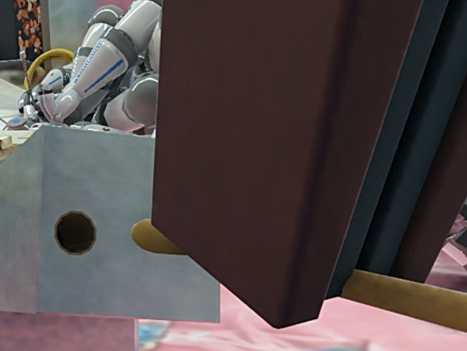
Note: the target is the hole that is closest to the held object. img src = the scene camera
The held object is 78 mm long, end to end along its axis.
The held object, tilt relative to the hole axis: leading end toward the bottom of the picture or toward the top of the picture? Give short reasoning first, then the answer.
Leading end at (137, 231)
30 mm back along its center line: (293, 270)
If it were straight, that would be at (281, 196)
The difference has a component of 74.6 px toward the bottom of the picture
At about 10.13 px/mm, that's 74.6 / 10.13 = 7.4 mm
Its tail end leans asin(7.4 / 30) = 14° that way, so its leading end points toward the top of the picture
Answer: Up

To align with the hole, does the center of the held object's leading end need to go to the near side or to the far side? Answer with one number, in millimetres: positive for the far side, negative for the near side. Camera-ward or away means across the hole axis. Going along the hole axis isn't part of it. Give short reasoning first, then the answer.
Leading end at (137, 231), hole at (75, 233)
Gap along the axis ≈ 33.8 mm
Pushed straight in, it lands at (60, 250)
Its miss has a component of 19.3 px to the near side
Scale that way ≈ 4.48 px/mm
Offset = 19.3 / 4.48 = 4.3 mm
Answer: 4.3
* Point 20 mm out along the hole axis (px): (117, 220)
